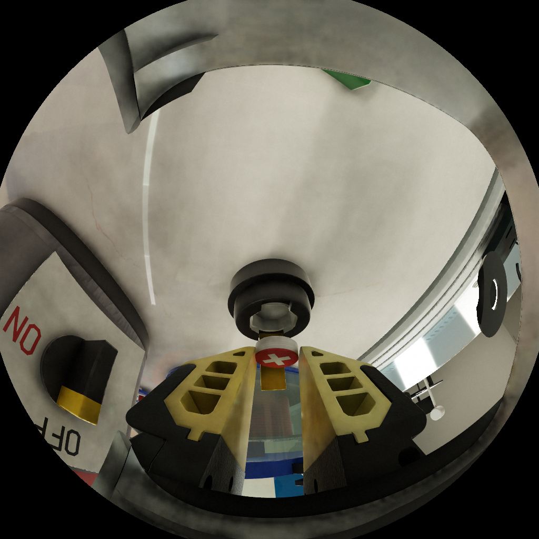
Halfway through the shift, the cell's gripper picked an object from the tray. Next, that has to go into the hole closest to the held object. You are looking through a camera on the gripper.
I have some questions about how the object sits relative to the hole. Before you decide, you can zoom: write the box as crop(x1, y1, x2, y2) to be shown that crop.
crop(220, 270, 330, 380)
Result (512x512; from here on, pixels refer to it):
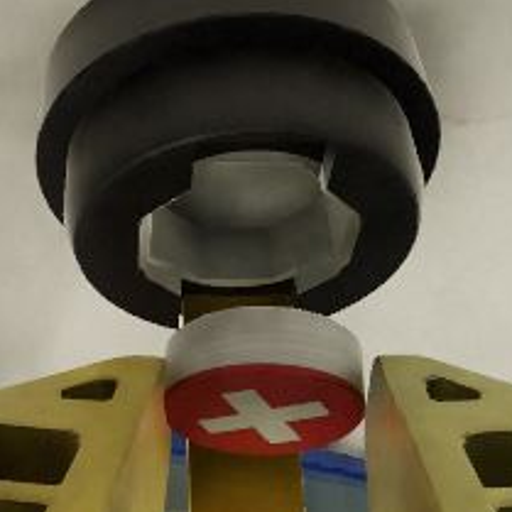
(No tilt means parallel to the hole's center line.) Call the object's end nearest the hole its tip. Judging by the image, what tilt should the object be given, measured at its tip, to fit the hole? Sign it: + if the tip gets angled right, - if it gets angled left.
-6°
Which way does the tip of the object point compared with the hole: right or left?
Right
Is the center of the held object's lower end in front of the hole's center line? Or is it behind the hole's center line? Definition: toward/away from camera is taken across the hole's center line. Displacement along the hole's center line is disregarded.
Behind
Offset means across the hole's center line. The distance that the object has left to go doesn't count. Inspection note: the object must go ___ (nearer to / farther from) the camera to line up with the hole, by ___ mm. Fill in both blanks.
Nearer to, 4.9 mm
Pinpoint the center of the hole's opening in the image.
(250, 239)
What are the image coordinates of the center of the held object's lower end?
(263, 354)
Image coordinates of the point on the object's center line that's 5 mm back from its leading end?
(263, 394)
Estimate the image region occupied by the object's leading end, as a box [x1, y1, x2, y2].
[166, 304, 362, 397]
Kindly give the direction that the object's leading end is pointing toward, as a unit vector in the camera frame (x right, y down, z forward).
[0.03, -0.62, 0.78]
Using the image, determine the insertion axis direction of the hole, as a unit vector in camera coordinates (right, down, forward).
[-0.07, -0.62, 0.79]
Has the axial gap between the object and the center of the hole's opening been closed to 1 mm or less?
No
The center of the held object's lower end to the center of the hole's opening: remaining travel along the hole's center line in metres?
0.0129 m
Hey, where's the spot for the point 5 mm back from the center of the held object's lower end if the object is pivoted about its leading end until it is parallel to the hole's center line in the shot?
(268, 393)
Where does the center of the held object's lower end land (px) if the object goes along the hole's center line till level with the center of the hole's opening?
(253, 262)
